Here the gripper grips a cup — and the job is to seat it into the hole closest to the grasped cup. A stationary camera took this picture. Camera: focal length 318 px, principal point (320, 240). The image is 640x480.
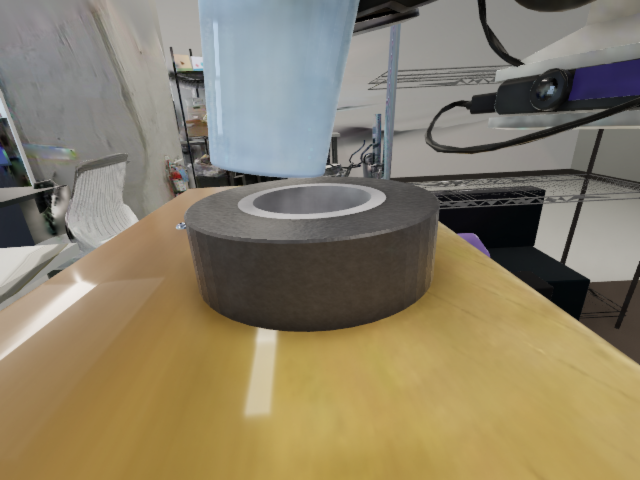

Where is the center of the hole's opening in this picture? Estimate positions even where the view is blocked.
(312, 197)

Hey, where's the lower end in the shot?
(269, 169)

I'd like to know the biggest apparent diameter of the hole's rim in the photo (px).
118

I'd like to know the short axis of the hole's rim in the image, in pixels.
28

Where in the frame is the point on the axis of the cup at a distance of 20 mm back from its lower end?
(273, 106)

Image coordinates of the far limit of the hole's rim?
(308, 186)

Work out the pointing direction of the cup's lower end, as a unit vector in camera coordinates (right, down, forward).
[-0.11, 0.94, 0.31]

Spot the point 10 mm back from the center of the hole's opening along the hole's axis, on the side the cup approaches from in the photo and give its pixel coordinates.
(310, 169)

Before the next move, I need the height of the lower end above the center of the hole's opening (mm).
10.8

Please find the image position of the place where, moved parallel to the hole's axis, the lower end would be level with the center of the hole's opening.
(272, 200)

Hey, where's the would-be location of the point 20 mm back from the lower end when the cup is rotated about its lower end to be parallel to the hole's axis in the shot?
(262, 106)

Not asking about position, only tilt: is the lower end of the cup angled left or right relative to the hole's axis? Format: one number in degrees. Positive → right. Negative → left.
-9

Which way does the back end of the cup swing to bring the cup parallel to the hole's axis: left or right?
left

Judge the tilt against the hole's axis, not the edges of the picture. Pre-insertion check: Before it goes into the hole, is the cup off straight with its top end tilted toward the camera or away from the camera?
Its top end is tilted 2° away from the camera.
